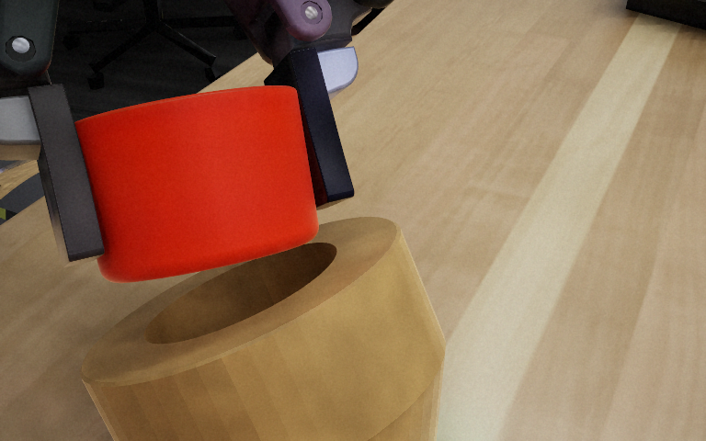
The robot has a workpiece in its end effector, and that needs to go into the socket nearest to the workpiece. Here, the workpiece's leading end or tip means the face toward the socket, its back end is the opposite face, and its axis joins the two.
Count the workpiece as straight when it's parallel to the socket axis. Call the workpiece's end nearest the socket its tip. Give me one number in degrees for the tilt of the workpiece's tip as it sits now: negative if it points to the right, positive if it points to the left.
+13°

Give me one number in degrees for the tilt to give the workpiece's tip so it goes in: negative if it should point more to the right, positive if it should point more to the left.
-13°

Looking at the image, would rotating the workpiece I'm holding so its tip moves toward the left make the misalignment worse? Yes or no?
Yes

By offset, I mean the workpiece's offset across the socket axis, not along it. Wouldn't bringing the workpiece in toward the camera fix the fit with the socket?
No

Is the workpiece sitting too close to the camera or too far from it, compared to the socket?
Too close

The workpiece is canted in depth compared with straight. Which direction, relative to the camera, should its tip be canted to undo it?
Away from the camera

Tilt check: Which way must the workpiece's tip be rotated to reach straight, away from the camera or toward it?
The tip must be rotated 7° away from the camera.

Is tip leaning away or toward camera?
toward

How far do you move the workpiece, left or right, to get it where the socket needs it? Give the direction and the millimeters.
2.7 mm right
